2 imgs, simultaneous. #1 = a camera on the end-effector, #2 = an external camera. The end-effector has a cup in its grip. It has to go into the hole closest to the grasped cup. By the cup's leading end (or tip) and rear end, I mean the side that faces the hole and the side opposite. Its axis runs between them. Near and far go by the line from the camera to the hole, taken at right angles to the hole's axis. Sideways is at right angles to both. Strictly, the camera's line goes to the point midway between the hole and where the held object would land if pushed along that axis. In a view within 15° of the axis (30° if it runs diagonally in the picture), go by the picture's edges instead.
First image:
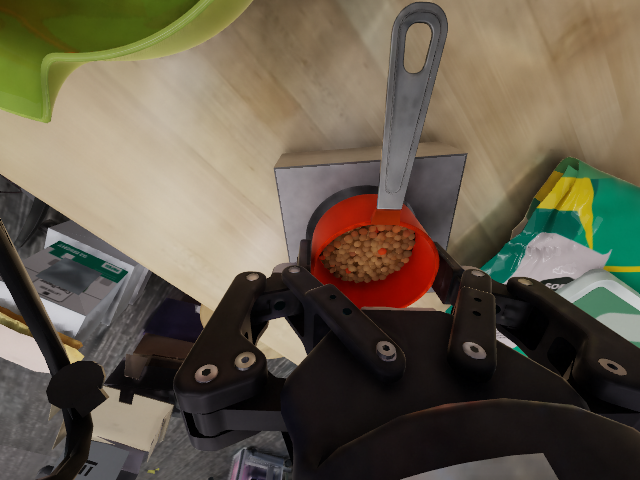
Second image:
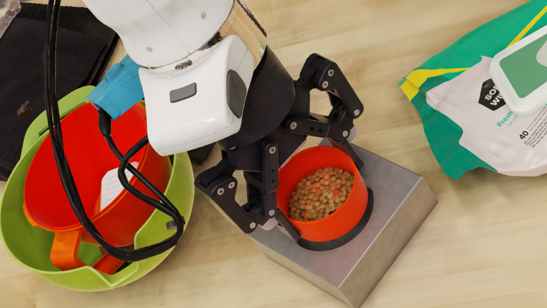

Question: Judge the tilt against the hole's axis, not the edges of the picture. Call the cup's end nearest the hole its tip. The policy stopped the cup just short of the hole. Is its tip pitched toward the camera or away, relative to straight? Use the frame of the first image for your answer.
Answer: Its tip is pitched toward the camera.
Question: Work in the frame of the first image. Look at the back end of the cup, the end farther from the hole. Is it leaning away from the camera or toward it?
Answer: Away
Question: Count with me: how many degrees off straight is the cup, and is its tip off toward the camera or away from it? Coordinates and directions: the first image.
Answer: 4 degrees, toward the camera.
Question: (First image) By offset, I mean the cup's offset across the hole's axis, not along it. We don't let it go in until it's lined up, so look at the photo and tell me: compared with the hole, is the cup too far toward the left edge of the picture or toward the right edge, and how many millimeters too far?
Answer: Toward the right edge, 2 mm
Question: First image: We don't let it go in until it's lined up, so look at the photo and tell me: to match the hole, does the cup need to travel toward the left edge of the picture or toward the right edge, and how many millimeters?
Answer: Toward the left edge, 2 mm
